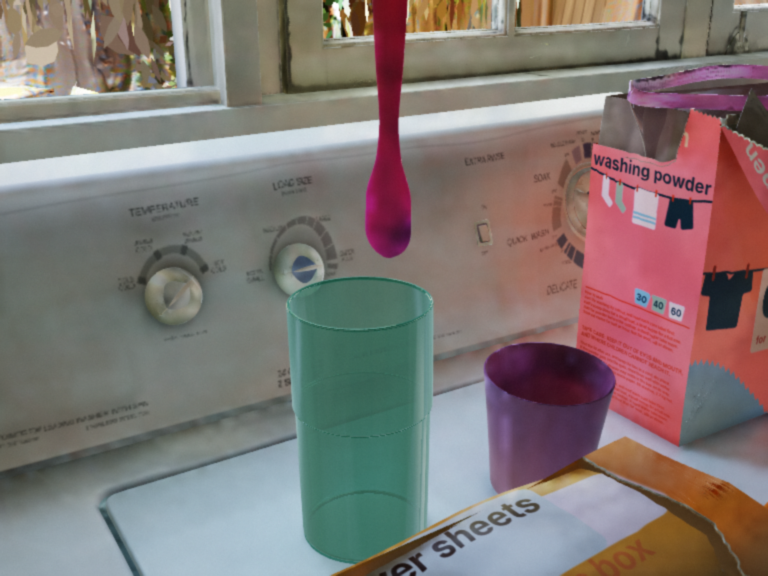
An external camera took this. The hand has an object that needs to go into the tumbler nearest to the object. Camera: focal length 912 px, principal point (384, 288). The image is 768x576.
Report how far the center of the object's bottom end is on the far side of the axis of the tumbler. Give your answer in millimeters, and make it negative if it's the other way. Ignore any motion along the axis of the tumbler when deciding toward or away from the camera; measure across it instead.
+40
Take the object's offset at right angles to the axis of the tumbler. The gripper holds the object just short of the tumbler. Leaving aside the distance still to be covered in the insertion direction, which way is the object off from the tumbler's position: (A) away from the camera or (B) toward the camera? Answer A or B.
A
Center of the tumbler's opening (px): (359, 301)
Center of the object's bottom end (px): (387, 257)
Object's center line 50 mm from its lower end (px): (388, 170)
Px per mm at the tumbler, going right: 1.9
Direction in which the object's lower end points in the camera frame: [0.00, 0.94, 0.35]
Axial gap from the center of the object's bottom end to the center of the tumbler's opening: 11 mm
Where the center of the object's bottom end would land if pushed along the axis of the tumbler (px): (387, 276)
